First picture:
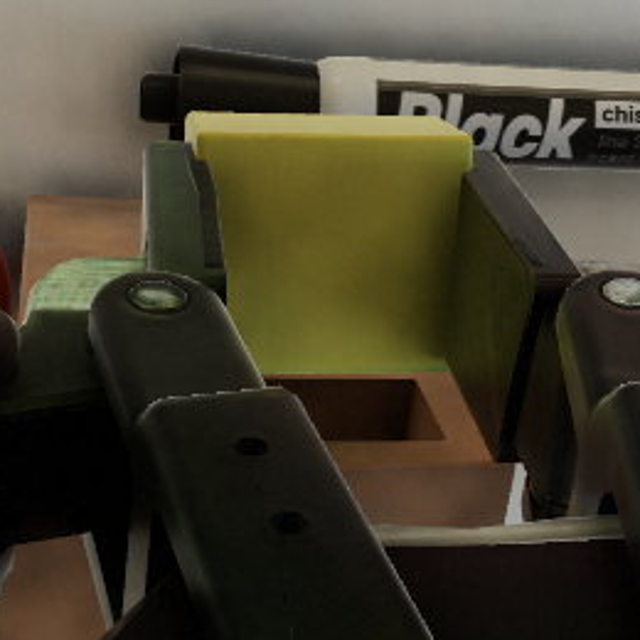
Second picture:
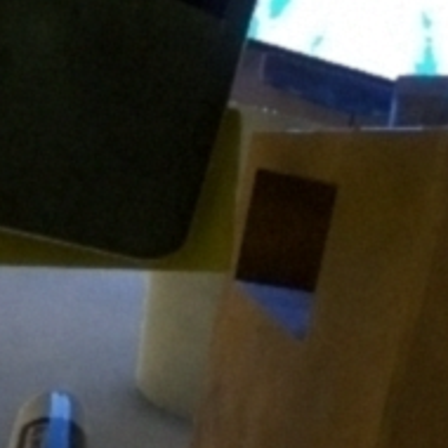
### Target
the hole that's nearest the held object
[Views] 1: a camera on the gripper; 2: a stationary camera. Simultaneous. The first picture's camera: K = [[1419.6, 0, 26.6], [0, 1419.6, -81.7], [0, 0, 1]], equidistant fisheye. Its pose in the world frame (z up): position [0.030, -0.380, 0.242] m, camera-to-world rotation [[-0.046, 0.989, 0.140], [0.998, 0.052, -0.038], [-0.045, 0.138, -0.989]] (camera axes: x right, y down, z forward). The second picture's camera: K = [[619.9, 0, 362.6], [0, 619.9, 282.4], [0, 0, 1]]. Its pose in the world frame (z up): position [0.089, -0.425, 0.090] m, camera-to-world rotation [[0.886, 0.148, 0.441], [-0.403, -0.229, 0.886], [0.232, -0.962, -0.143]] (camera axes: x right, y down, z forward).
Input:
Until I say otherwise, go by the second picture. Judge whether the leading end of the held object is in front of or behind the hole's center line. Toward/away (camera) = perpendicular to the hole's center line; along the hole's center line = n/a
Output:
in front
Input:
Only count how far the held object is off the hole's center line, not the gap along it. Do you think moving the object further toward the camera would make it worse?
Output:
Yes
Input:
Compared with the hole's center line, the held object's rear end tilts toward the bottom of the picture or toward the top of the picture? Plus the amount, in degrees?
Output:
down, 7°
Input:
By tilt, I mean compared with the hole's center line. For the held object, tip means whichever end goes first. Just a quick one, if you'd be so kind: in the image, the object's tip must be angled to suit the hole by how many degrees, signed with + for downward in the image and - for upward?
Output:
+7°
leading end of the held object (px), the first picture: [310, 354]
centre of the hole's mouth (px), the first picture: [303, 408]
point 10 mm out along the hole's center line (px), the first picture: [312, 338]
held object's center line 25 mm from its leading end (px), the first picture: [324, 152]
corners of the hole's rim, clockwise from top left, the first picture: [166, 375], [415, 378], [447, 440], [176, 439]
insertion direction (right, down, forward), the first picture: [-0.05, 0.99, 0.14]
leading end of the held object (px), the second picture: [205, 181]
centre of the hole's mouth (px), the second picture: [276, 240]
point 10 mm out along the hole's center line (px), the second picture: [198, 226]
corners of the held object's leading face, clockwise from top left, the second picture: [187, 115], [245, 109], [232, 274], [180, 229]
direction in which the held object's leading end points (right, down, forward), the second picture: [0.90, 0.02, 0.44]
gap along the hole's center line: 10 mm
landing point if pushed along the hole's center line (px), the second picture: [287, 199]
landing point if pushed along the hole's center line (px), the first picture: [301, 429]
